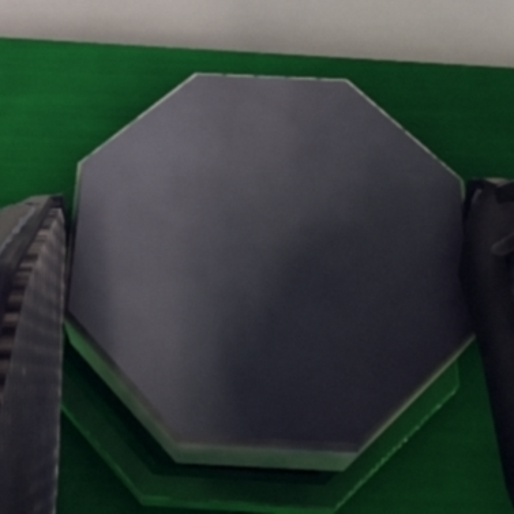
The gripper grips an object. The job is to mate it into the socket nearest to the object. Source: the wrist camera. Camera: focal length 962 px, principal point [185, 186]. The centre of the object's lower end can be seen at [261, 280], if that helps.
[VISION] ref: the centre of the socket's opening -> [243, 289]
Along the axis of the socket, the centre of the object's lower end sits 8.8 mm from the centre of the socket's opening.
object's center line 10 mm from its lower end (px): [268, 248]
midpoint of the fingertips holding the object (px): [264, 204]
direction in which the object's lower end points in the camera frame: [0.00, 0.44, 0.90]
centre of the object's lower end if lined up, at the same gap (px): [248, 260]
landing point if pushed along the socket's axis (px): [255, 309]
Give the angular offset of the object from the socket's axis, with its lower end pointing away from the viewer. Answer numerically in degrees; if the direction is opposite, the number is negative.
4
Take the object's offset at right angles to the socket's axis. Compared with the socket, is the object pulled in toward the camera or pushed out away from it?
Pulled in
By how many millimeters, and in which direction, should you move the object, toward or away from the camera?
2.3 mm away from the camera
